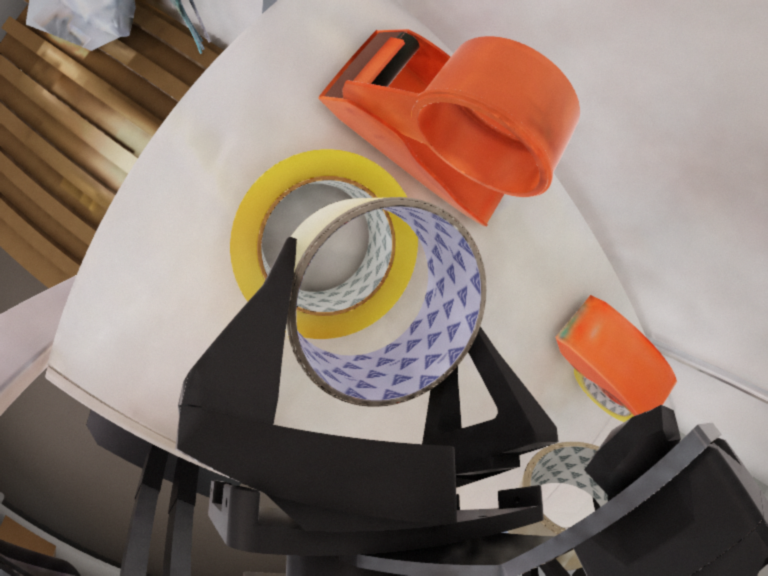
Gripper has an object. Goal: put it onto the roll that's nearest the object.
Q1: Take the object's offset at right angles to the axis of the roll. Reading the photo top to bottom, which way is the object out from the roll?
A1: Toward the bottom

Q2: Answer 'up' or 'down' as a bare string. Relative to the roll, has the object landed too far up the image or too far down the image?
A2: down

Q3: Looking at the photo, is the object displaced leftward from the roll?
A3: No

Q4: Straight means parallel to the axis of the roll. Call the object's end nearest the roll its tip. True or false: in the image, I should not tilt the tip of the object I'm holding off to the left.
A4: True
